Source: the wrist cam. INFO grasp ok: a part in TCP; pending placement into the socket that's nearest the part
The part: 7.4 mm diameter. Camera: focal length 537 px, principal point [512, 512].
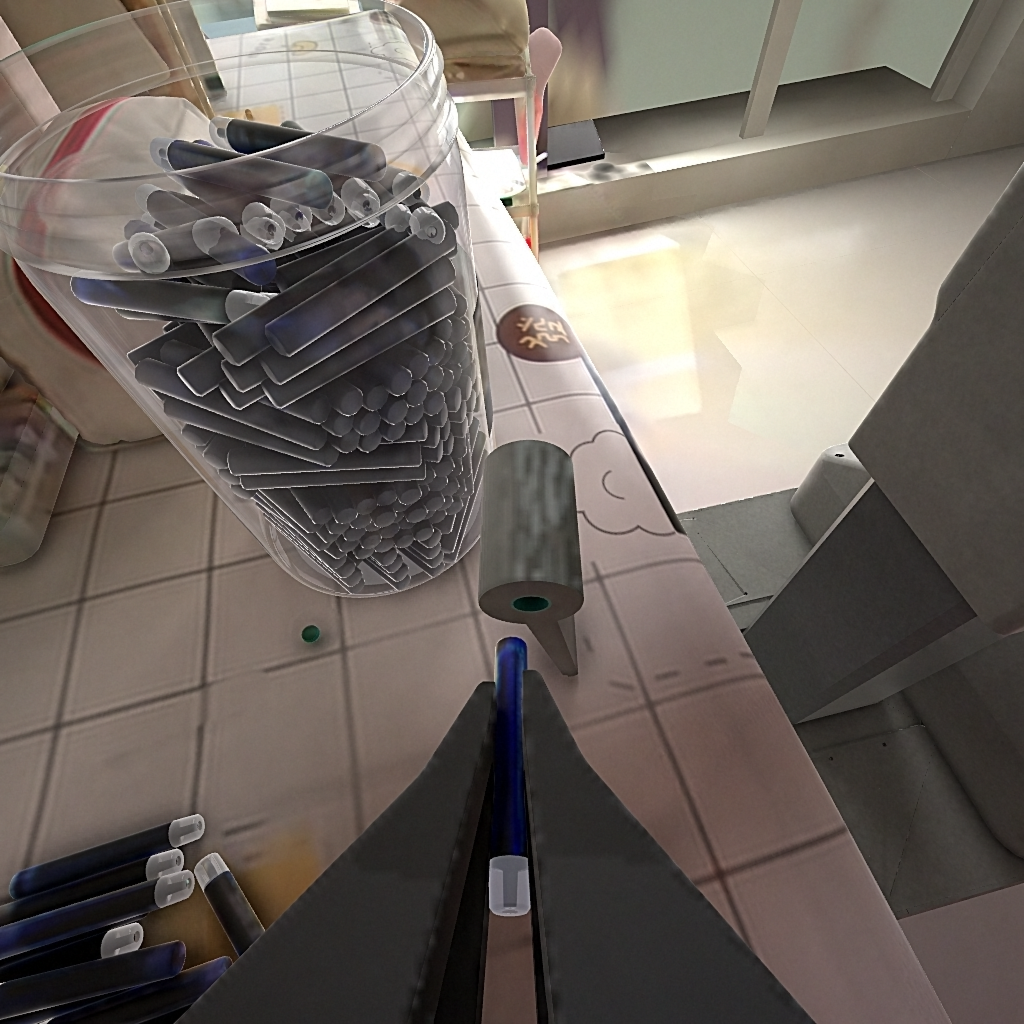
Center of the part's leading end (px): [511, 644]

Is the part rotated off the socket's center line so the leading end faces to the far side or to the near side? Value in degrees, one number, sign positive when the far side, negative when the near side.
14

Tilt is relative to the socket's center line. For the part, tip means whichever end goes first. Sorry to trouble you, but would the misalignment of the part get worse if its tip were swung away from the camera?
Yes

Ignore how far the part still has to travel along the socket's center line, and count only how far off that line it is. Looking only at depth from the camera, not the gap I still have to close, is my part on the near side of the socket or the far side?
It's on the near side.

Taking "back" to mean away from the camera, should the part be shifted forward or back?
back
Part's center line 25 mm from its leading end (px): [510, 751]
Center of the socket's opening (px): [530, 604]

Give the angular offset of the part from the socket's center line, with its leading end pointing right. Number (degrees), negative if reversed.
0
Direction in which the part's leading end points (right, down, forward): [0.00, -0.66, 0.75]
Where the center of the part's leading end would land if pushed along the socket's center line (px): [511, 598]
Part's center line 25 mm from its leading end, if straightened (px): [511, 761]
